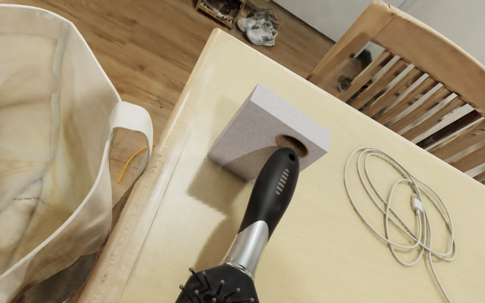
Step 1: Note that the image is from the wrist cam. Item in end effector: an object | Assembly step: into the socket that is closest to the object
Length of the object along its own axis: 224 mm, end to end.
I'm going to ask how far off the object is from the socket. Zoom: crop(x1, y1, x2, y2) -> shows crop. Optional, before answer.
crop(200, 90, 360, 250)
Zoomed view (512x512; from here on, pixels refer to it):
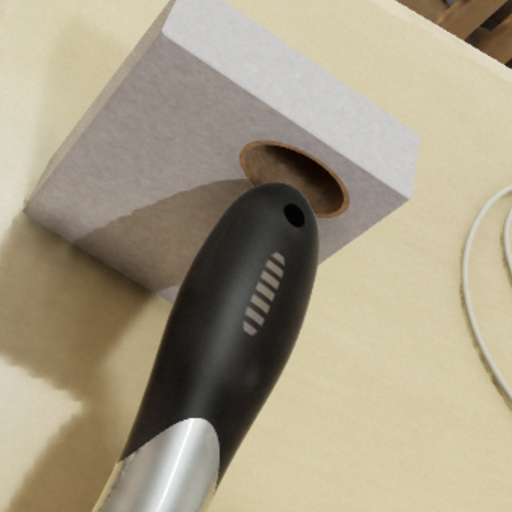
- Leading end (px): [292, 191]
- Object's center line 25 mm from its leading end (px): [263, 259]
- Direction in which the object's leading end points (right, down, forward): [0.39, -0.65, 0.65]
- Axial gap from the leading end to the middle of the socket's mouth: 3.7 mm
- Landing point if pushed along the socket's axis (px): [295, 181]
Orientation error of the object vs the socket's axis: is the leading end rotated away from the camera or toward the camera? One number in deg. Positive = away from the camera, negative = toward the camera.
1
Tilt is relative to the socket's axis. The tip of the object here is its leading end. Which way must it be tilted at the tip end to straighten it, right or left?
left
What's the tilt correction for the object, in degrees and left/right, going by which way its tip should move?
6° left
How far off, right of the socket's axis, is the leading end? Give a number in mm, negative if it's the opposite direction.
0.3
